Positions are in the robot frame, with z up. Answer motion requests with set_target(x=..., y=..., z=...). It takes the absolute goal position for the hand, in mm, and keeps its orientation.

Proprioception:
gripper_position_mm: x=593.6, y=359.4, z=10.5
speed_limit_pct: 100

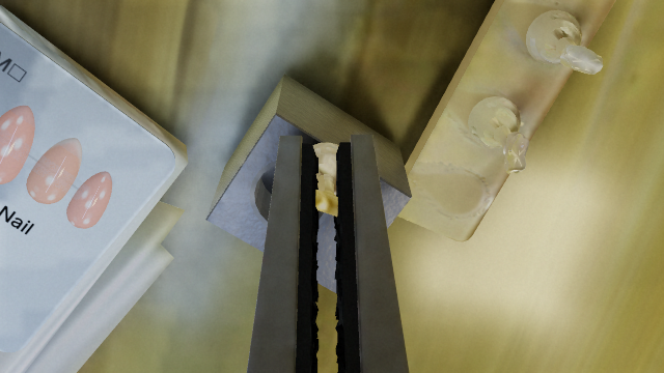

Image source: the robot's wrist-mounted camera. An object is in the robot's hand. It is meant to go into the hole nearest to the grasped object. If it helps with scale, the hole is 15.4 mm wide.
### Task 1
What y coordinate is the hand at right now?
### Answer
359.4
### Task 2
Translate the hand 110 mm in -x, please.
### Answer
set_target(x=483.6, y=359.4, z=10.5)
